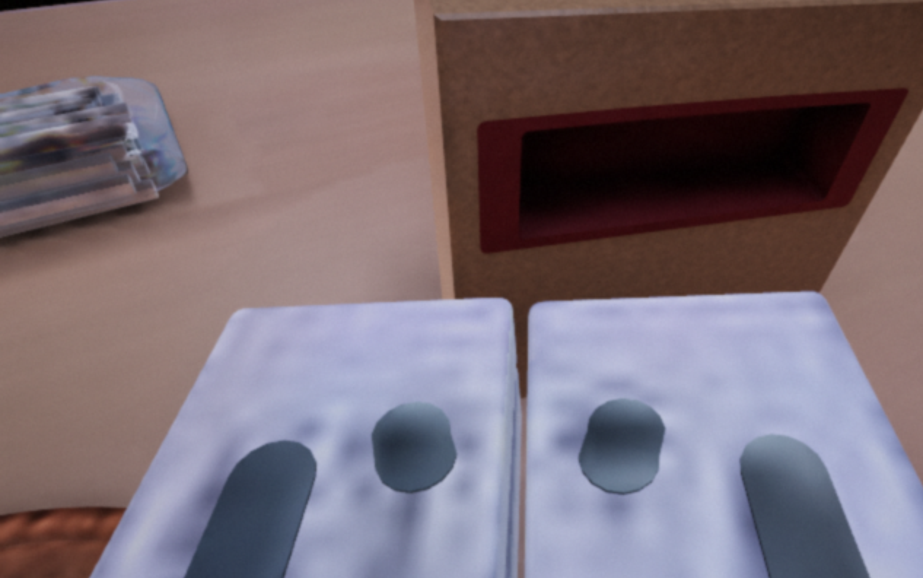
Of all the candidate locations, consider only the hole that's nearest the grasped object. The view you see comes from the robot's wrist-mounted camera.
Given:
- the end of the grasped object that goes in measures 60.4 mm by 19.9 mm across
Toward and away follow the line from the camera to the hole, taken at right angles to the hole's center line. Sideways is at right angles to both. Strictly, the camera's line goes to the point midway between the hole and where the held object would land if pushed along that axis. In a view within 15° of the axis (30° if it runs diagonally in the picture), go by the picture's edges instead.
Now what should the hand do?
Tilt the grasped object's back end 10.1° right and 11.6° away from the camera, pivoting on its leading end. Turn it 4.0° clockwise, as seen from its back end. Shift the grasped object 31 mm right and 23 mm away from the camera. Then guide it straight in.
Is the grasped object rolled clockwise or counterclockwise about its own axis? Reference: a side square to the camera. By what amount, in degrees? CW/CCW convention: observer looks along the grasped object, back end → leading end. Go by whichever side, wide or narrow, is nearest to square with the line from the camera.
counterclockwise, 2.1°
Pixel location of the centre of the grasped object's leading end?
(535, 357)
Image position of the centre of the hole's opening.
(695, 170)
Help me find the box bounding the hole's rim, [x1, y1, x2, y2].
[518, 100, 873, 239]
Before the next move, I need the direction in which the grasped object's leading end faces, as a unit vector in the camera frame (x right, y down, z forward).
[-0.03, -0.67, 0.74]
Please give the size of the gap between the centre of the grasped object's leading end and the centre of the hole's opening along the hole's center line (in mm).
37 mm
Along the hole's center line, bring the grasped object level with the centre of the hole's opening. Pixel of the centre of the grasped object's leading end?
(476, 166)
